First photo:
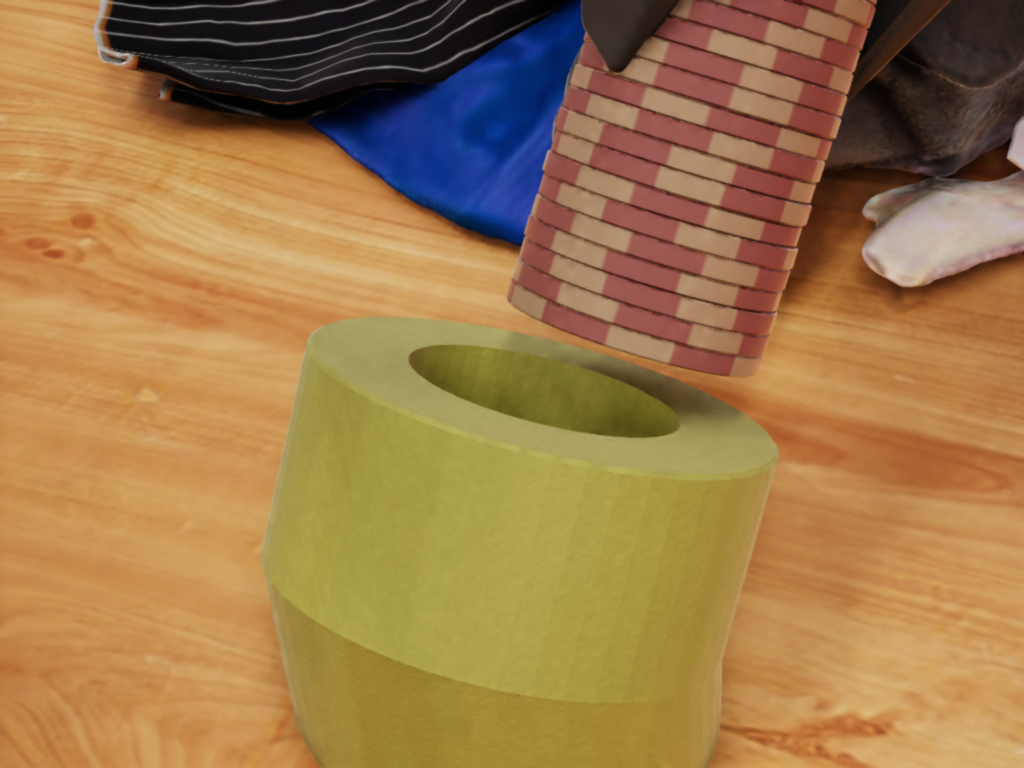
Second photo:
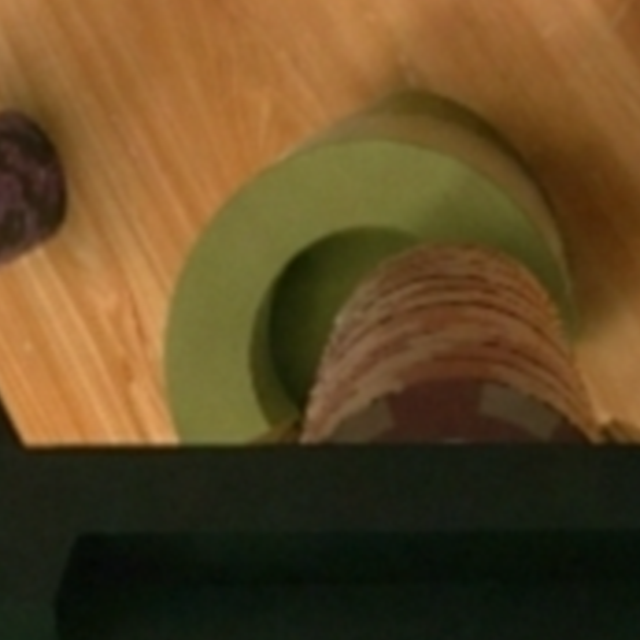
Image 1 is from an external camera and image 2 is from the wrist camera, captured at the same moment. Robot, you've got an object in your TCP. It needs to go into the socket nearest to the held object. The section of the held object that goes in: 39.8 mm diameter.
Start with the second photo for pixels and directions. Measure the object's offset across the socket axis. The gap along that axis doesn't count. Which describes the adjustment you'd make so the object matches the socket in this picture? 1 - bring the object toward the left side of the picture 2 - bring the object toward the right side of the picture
1
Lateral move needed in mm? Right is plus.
-13.4 mm
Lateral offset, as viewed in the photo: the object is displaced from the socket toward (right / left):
Right
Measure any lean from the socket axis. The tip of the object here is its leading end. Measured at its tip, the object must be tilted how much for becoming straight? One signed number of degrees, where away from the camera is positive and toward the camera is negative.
-2°
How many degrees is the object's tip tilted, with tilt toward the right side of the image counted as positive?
-4°
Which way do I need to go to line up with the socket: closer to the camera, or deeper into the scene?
Deeper into the scene.
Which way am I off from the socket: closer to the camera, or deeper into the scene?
Closer to the camera.
